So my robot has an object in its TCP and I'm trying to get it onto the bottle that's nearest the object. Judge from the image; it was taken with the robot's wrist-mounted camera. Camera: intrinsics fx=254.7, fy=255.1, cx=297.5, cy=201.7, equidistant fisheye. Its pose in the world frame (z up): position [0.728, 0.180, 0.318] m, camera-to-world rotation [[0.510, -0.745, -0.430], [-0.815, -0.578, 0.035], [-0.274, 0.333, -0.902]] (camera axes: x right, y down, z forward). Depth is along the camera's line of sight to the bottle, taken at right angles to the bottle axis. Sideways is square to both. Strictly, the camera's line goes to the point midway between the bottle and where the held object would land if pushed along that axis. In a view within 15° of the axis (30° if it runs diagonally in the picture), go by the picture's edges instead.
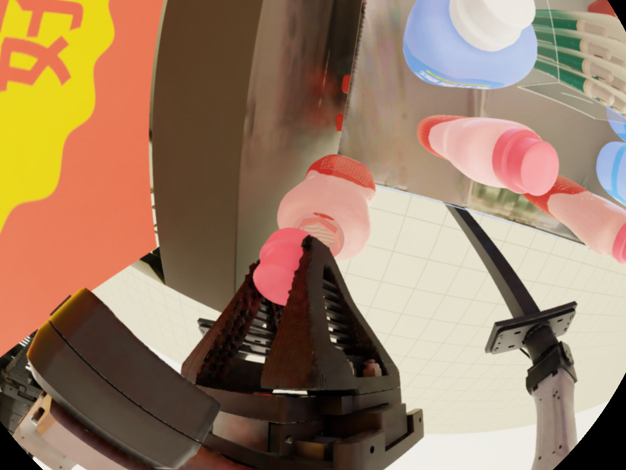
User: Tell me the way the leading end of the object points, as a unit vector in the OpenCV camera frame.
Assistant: [0.32, -0.40, 0.86]

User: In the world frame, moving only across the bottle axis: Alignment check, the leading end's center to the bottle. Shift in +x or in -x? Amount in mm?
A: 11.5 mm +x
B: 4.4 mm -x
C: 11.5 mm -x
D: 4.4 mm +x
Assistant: D

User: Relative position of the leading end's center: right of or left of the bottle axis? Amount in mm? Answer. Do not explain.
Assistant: 6.5 mm left

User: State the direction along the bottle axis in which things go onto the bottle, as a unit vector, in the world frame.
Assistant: [0.00, 0.00, -1.00]

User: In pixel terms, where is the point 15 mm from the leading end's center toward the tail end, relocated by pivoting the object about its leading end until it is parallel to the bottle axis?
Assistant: (287, 270)

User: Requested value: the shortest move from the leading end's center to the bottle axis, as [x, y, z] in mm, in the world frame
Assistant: [4.4, -5.8, 0.0]

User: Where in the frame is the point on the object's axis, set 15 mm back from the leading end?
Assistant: (286, 272)

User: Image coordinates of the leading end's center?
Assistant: (295, 255)

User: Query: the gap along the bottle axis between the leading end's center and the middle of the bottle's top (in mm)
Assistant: 14.5

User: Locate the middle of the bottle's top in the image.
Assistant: (314, 244)

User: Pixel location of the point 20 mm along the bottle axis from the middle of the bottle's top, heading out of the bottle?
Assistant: (305, 261)

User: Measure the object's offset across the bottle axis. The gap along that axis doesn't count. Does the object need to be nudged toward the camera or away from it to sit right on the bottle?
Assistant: Toward it

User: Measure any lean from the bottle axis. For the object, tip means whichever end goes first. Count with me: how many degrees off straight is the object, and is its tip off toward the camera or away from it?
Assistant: 5.3 degrees, toward the camera.

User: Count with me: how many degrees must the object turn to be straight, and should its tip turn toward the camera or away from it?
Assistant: 5.3 degrees, away from the camera.

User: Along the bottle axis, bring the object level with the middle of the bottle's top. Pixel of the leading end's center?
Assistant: (302, 243)

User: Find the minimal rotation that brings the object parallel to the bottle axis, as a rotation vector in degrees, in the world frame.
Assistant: [0, 5, 0]
